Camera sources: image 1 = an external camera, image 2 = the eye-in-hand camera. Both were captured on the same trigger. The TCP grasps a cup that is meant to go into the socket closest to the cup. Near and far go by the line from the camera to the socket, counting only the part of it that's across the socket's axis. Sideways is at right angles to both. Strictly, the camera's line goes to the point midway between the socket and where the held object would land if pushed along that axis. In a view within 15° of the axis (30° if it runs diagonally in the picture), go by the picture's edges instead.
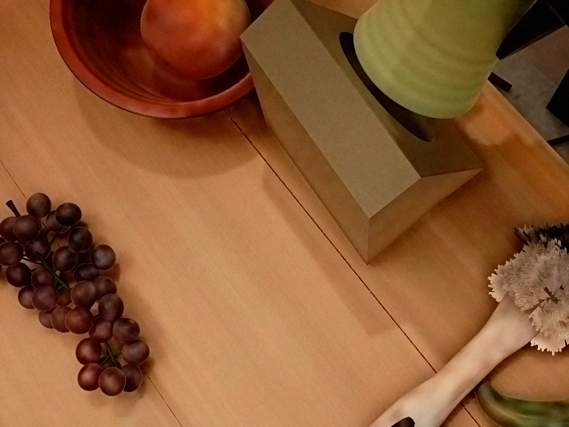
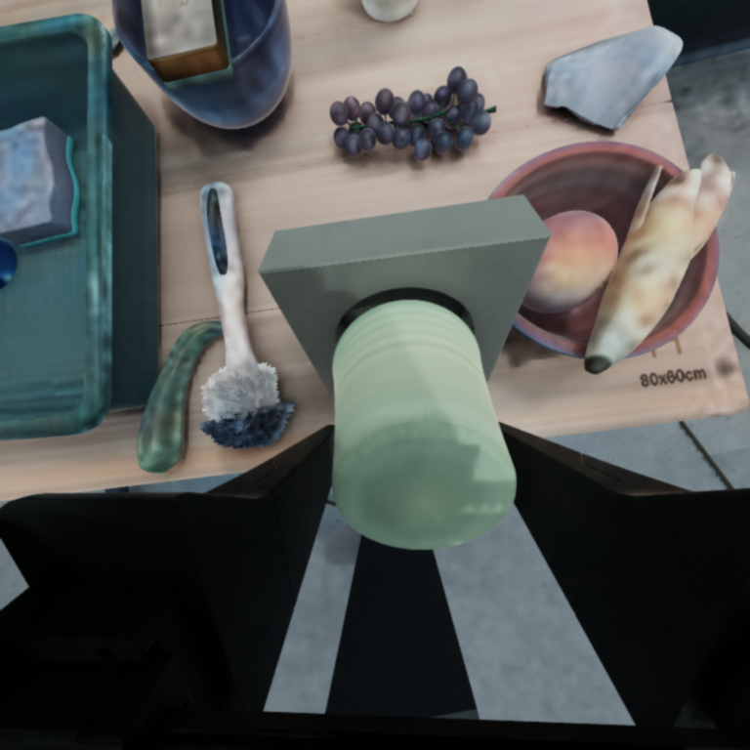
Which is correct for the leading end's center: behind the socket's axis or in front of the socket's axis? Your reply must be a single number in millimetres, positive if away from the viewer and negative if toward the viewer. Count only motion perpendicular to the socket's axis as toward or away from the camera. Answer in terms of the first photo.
-1

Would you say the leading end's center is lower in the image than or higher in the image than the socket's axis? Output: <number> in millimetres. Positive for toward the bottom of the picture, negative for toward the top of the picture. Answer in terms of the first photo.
0

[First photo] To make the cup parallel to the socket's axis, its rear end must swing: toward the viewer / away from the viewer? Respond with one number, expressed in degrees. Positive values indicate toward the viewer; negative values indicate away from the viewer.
-27

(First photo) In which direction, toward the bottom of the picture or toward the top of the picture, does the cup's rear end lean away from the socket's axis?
up

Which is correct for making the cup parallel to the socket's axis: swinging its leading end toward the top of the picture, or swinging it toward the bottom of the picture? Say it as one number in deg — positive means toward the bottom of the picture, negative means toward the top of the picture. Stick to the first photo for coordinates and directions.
-9
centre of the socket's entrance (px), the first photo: (388, 86)
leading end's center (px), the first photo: (417, 61)
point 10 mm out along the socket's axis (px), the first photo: (401, 74)
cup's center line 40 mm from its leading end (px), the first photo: (456, 10)
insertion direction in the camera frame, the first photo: [-0.70, 0.58, 0.42]
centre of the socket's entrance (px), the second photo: (403, 344)
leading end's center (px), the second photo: (405, 373)
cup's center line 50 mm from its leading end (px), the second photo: (413, 435)
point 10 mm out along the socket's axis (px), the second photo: (404, 357)
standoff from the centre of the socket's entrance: 21 mm
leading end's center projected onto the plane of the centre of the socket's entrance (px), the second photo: (403, 343)
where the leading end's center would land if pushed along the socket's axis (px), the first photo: (388, 86)

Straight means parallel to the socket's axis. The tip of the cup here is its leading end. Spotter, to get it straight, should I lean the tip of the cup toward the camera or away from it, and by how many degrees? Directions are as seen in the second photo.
Toward the camera, 28°

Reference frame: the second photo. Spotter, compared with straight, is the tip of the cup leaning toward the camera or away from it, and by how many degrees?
Away from the camera, 28°
